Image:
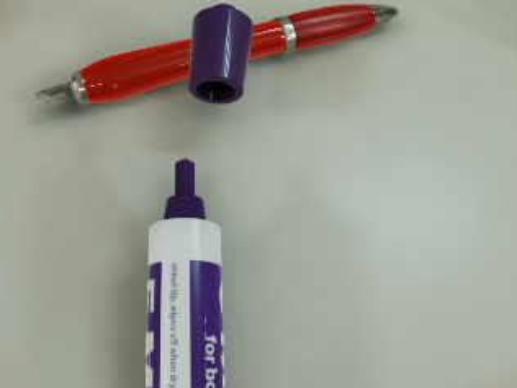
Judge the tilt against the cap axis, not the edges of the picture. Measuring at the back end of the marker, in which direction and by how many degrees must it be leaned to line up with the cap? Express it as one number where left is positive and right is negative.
+6.7°
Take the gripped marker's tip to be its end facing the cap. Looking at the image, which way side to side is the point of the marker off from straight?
Left
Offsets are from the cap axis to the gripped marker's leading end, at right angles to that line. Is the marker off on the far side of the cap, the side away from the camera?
No
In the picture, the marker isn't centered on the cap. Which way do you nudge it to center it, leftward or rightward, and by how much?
Rightward, 6.0 mm
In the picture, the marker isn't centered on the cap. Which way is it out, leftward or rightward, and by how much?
Leftward, 6.0 mm
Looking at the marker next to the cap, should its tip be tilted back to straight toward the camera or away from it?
Its tip should be tilted back toward the camera.
